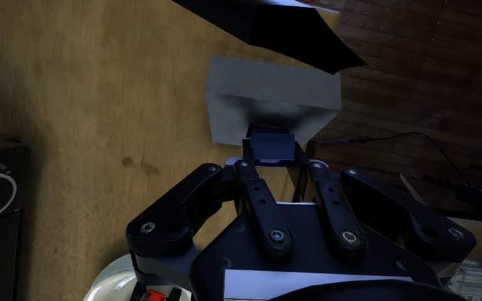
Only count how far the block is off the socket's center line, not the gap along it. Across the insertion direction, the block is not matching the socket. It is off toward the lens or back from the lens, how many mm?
Toward the lens, 15 mm.
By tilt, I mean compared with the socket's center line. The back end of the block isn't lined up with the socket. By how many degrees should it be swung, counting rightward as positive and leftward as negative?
-4°
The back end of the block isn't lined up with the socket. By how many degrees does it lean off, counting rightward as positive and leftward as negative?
+4°
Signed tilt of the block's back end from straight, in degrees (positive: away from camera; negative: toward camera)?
+4°
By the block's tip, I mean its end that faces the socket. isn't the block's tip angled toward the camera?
yes
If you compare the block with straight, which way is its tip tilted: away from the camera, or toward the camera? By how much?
Toward the camera, 4 degrees
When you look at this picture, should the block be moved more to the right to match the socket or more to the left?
left
